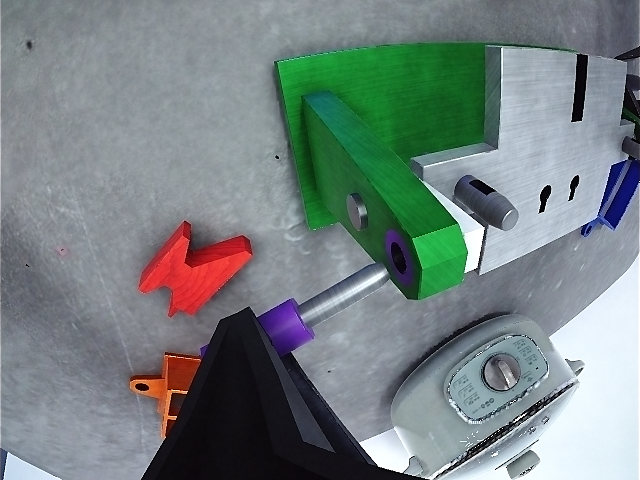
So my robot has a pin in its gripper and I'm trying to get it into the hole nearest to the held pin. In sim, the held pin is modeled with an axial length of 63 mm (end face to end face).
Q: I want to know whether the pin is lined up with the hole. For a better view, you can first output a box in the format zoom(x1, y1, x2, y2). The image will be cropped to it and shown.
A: zoom(280, 200, 430, 350)
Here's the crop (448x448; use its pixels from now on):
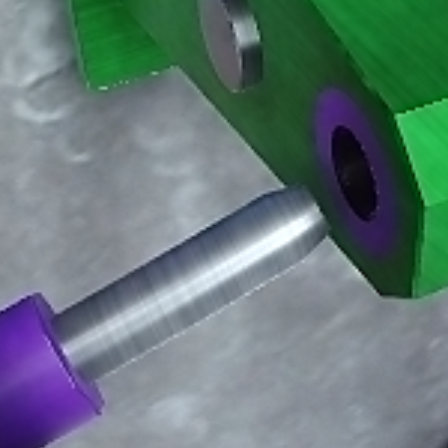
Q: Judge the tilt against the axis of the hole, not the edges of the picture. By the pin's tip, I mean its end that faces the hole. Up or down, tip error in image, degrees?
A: Up 12°
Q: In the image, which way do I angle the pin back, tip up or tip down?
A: Tip down
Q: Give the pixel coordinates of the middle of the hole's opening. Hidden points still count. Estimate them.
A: (354, 173)
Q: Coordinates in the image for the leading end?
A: (316, 207)
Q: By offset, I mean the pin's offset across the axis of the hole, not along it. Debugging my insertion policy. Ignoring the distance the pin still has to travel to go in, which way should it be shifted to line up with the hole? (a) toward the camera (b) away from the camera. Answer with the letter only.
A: a
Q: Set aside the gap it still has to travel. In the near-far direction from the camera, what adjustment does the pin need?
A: Move it nearer the camera.
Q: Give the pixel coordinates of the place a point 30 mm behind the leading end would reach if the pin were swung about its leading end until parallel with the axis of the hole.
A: (33, 300)
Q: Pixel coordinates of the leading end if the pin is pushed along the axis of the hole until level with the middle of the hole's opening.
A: (352, 194)
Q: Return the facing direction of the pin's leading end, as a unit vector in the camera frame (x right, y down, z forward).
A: [0.86, -0.50, 0.02]
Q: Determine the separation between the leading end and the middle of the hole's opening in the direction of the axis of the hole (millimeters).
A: 4.1 mm
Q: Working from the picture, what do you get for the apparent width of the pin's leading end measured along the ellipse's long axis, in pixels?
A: 65 px
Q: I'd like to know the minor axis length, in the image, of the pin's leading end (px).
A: 9 px
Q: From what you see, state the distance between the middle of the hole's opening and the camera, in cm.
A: 9.8 cm
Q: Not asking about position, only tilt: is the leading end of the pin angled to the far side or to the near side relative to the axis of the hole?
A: near side
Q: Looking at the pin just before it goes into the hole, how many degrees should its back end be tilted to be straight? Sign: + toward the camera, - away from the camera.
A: +8°
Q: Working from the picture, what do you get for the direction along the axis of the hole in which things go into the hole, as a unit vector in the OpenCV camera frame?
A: [0.95, -0.29, 0.13]
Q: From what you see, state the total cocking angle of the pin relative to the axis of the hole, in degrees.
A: 15°
